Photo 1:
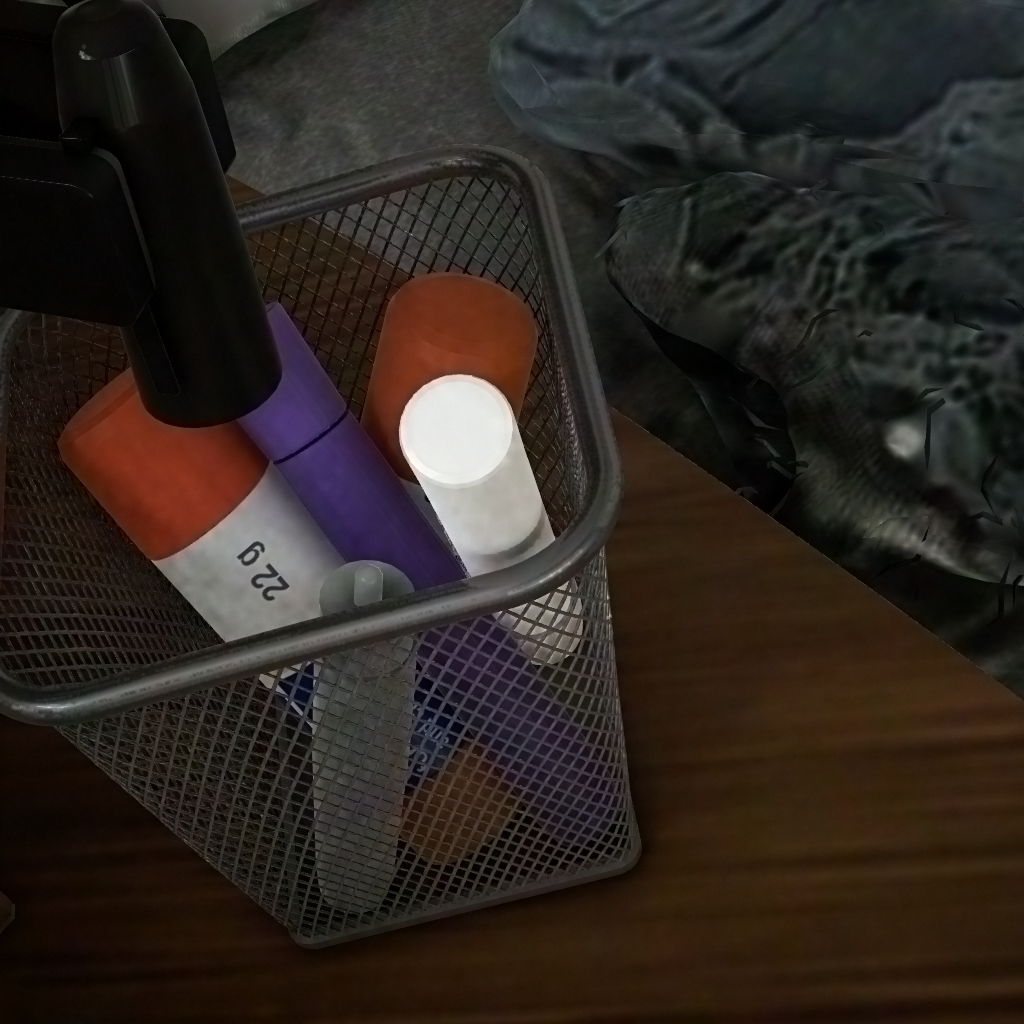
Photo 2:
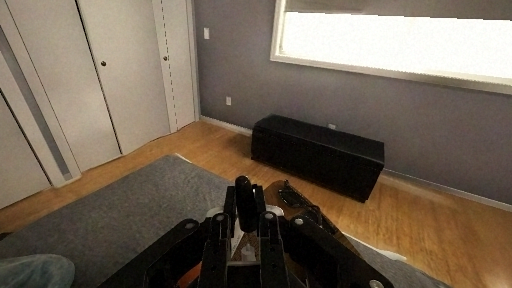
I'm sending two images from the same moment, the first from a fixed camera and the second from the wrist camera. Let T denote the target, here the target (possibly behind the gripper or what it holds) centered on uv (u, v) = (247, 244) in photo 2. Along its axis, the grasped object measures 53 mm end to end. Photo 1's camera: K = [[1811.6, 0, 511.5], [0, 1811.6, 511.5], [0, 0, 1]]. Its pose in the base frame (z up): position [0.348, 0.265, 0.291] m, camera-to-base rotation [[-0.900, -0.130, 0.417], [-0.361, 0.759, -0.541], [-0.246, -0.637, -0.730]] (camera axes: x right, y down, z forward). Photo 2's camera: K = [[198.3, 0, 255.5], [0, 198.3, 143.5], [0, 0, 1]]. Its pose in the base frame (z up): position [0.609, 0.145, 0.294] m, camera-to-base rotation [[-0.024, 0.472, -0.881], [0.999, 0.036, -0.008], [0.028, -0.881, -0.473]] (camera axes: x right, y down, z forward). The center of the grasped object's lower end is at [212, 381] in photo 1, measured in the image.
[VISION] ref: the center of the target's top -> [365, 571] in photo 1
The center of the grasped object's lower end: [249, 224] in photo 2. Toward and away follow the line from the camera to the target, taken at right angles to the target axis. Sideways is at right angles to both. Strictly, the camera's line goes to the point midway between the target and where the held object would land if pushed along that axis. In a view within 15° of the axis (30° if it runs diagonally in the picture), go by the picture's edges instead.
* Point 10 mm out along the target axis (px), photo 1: [343, 527]
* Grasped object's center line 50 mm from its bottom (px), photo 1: [103, 30]
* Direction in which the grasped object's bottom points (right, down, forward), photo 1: [0.13, 0.72, 0.68]
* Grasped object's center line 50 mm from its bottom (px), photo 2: [242, 179]
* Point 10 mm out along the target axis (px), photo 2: [247, 238]
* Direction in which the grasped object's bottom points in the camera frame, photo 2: [0.11, 0.91, 0.40]
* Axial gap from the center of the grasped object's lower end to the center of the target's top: 40 mm
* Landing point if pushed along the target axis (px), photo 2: [249, 251]
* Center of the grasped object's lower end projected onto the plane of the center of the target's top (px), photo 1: [313, 572]

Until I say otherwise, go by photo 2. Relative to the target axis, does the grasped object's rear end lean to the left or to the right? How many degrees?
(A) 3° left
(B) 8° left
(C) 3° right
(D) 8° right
B

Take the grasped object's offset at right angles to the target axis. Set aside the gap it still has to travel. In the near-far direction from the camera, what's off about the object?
It's too near the camera.

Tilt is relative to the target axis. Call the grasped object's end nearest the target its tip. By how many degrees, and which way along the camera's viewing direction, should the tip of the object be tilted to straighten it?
5° away from the camera

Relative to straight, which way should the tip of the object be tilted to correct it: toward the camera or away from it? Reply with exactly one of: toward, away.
away
